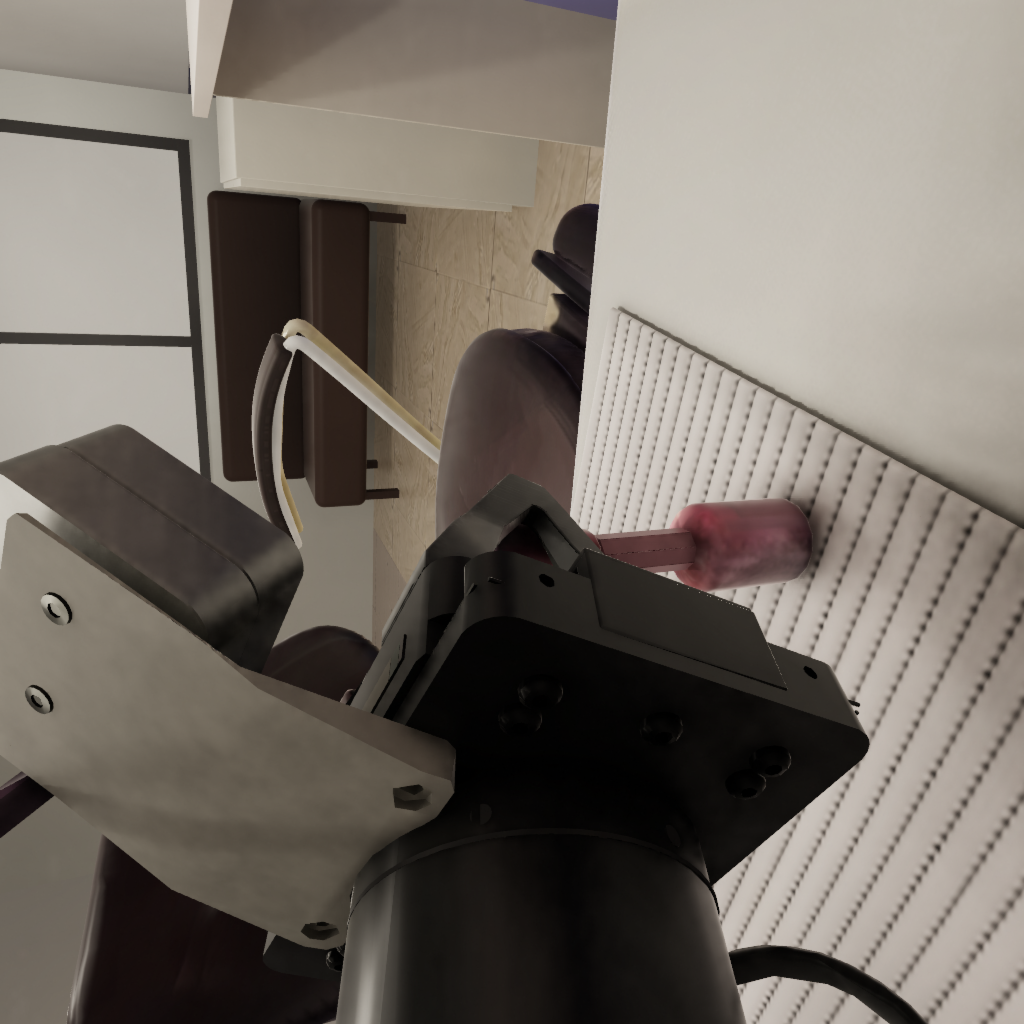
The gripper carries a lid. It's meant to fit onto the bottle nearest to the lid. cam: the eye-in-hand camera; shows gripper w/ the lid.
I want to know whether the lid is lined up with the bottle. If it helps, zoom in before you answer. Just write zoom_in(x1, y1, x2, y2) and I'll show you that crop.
zoom_in(430, 500, 610, 680)
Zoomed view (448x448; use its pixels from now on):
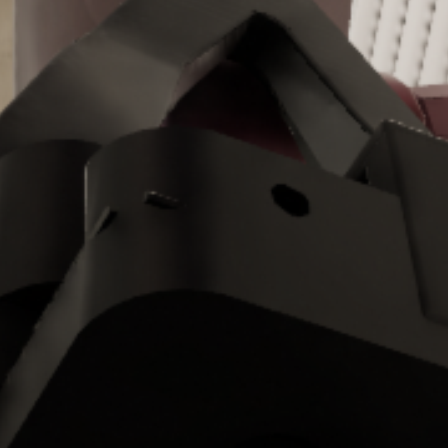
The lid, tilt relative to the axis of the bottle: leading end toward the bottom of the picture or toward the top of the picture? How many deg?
down, 9 degrees
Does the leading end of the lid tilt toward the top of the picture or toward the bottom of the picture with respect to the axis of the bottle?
down
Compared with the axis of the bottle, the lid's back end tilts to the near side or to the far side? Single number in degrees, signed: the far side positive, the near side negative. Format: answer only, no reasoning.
-12
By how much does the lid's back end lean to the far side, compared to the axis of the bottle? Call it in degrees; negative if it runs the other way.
-12
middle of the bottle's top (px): [409, 141]
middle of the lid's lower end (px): [383, 144]
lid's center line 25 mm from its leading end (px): [198, 125]
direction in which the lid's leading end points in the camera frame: [0.83, 0.12, 0.55]
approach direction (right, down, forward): [0.92, -0.06, 0.38]
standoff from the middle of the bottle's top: 3.4 mm
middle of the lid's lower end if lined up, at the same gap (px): [382, 144]
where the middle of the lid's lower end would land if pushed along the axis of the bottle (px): [410, 142]
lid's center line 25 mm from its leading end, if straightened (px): [175, 164]
